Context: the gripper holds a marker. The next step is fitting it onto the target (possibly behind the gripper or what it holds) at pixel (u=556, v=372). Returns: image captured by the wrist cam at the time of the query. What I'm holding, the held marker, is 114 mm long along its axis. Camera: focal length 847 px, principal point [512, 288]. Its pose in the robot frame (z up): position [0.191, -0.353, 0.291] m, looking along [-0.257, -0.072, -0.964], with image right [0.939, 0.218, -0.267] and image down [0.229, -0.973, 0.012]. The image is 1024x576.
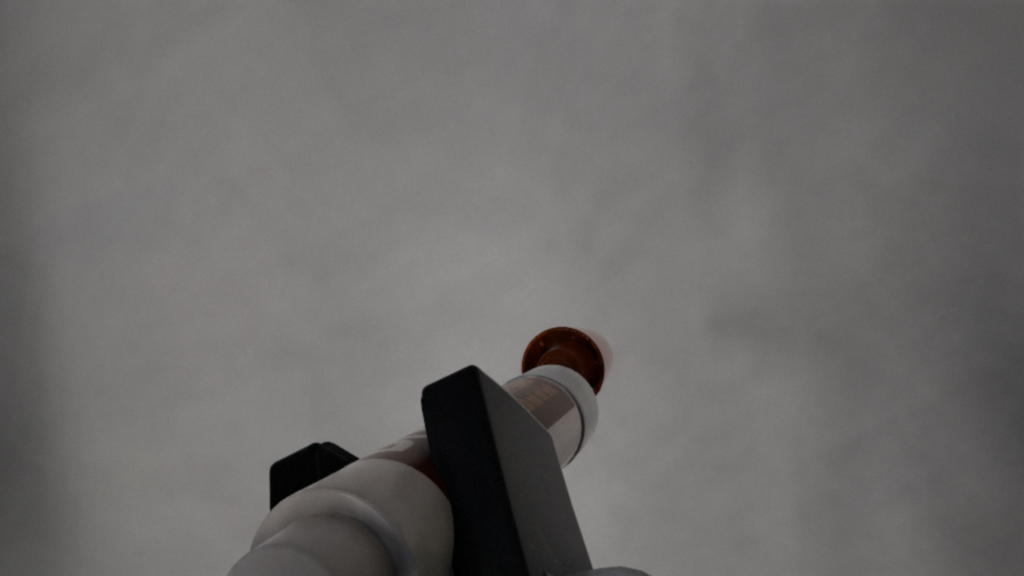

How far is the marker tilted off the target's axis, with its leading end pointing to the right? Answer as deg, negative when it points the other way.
0
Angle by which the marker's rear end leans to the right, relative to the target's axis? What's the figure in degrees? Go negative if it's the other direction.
0
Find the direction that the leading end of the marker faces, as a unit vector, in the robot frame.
[-0.01, 0.01, -1.00]
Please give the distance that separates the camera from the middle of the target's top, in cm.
17.5 cm
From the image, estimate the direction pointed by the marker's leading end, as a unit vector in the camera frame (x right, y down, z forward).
[0.26, -0.03, 0.97]
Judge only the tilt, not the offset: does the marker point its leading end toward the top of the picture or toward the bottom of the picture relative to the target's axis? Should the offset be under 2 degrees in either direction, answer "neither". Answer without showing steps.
neither
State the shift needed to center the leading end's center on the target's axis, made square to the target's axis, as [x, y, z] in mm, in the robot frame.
[-2.9, 5.8, 0.0]
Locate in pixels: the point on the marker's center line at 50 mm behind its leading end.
[475, 470]
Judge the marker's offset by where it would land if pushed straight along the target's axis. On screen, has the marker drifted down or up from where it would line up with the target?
Down
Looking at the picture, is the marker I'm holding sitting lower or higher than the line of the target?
lower
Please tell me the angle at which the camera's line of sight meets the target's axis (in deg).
14 degrees
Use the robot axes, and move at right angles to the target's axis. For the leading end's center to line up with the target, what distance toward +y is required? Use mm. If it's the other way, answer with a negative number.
5.8
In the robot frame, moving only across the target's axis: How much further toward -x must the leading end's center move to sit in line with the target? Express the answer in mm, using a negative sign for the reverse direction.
2.9
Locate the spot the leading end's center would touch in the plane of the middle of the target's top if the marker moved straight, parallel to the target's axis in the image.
[563, 403]
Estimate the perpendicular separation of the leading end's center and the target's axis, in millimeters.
6.5 mm
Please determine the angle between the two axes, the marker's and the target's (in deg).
1 degree
